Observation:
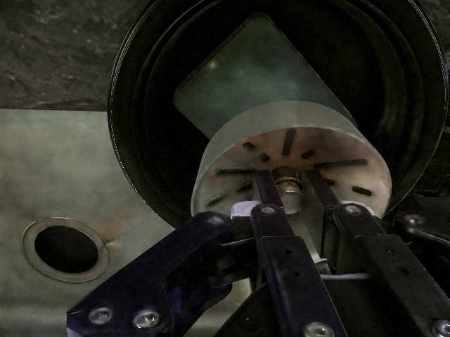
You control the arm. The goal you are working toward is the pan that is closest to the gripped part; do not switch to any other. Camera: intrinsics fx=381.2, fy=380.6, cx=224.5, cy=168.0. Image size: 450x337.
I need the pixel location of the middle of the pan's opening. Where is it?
(274, 137)
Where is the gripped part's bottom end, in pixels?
(282, 173)
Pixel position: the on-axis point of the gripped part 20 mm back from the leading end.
(288, 202)
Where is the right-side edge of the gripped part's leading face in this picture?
(366, 156)
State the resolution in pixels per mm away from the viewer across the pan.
1.7
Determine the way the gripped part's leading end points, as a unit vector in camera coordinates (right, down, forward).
[-0.03, -0.63, 0.78]
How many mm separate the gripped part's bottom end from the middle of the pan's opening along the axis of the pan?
26 mm
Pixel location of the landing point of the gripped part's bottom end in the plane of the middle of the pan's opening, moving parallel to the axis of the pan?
(277, 147)
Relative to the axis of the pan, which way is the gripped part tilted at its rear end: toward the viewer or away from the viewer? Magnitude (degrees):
away, 9°
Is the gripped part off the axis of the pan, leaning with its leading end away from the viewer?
no
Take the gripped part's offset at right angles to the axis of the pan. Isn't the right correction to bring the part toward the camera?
Yes
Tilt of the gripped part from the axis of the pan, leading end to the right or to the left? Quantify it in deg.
left, 1°
